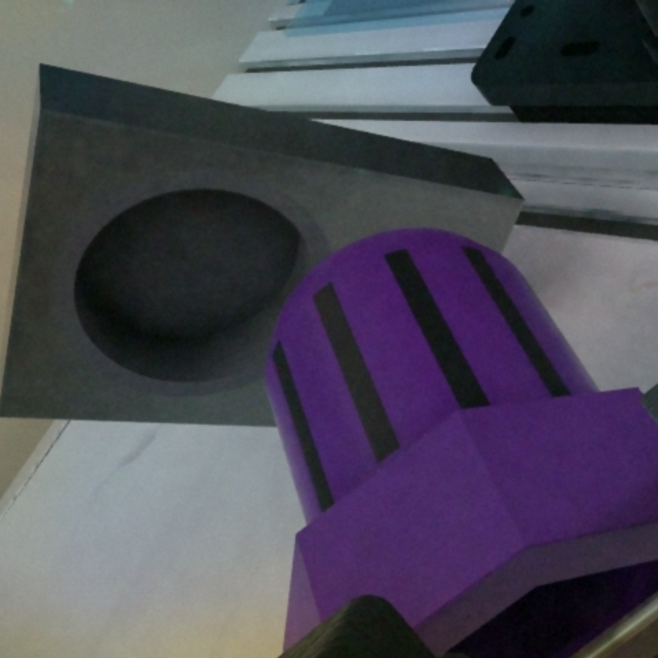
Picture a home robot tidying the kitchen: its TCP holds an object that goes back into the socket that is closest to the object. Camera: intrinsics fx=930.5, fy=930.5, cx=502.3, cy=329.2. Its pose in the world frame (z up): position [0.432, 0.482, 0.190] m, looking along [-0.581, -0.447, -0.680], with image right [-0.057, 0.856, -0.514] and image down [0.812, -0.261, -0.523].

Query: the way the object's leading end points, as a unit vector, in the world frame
[-0.88, -0.46, 0.05]
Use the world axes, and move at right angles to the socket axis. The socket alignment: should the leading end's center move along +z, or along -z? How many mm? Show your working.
Move right ≈ -35.0 mm, along [-0.44, 0.78, -0.44]
Move to the far side ≈ 13.4 mm, along [0.22, -0.39, -0.90]
z: -35.0 × -0.44 + 13.4 × -0.9 = 3.3 mm
So: 3.3 mm +z
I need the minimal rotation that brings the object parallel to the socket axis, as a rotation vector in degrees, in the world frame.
[1, -3, 2]
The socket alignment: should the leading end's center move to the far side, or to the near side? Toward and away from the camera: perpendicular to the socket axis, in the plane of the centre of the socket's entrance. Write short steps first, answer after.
Leading end at x=395, y=328, socket at x=200, y=291
Gap along the axis ≈ 51.8 mm
Pushed straight in, it lands at x=331, y=198
Its miss has a component of 49.4 px to the near side
Scale that way ≈ 3.68 px/mm
Offset = 49.4 / 3.68 = 13.4 mm
So: far side
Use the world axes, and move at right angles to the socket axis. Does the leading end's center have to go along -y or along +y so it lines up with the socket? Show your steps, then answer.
Move right ≈ -35.0 mm, along [-0.44, 0.78, -0.44]
Move to the far side ≈ 13.4 mm, along [0.22, -0.39, -0.90]
y: -35.0 × 0.78 + 13.4 × -0.39 = -32.5 mm
So: -y
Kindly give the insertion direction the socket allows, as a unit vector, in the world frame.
[-0.87, -0.49, 0.00]
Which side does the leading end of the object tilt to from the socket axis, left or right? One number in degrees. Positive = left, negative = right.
0
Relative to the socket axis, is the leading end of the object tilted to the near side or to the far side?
near side
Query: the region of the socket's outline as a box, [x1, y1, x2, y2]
[74, 189, 315, 382]
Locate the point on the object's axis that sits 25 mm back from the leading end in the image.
x=437, y=419
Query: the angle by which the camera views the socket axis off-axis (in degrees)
34
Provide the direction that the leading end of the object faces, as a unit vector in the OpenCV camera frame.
[-0.37, -0.62, 0.69]
